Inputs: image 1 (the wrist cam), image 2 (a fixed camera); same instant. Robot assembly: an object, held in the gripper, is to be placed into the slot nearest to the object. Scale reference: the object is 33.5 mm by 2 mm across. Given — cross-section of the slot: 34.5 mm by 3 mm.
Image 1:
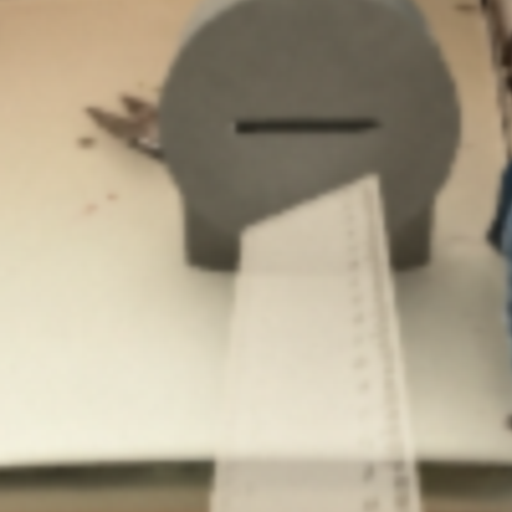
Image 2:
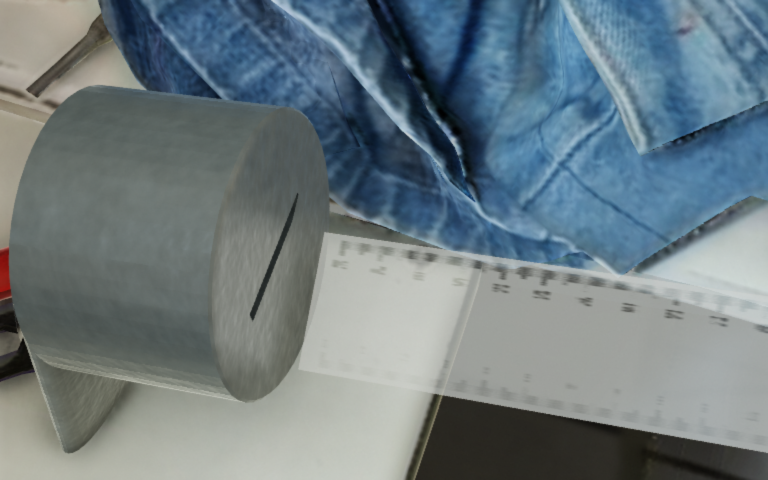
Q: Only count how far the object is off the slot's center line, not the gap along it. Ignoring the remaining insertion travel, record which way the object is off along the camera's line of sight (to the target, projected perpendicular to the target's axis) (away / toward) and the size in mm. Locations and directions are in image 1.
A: Away, 18.6 mm

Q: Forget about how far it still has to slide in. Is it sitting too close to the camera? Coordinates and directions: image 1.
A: No

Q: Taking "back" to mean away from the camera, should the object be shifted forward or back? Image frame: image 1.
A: forward

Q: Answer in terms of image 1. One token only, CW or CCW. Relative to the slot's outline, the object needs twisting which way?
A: CW
